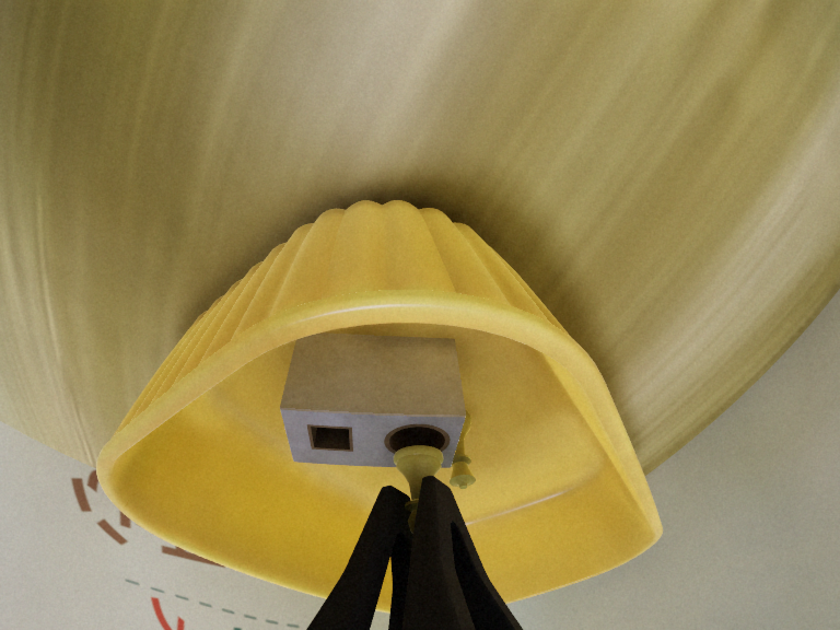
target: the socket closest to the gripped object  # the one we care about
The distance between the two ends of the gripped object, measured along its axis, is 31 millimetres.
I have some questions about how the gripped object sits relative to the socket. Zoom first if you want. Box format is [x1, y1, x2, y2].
[370, 410, 490, 530]
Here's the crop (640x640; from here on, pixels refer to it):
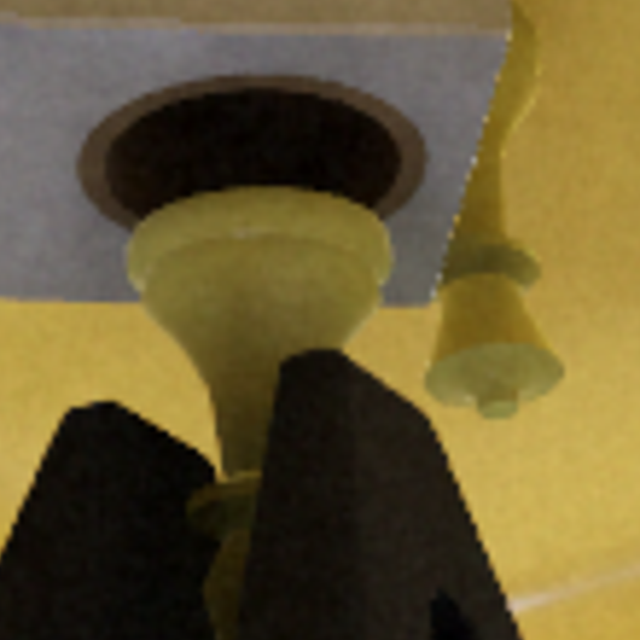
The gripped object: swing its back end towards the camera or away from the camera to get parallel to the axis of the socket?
towards
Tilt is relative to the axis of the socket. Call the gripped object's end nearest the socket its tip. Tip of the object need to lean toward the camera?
No
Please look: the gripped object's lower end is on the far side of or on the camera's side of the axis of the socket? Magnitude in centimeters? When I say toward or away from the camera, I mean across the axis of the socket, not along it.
far side, 0.4 cm
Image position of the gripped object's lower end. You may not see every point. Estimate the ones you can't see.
(258, 243)
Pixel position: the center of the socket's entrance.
(252, 169)
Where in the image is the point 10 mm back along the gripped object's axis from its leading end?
(265, 383)
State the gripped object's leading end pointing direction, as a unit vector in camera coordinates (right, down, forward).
[-0.05, -0.70, 0.72]
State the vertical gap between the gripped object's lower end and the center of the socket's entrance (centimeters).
0.3 cm
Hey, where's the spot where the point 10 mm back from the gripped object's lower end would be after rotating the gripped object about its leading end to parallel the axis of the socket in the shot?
(264, 377)
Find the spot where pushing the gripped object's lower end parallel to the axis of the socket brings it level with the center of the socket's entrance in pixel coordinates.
(256, 206)
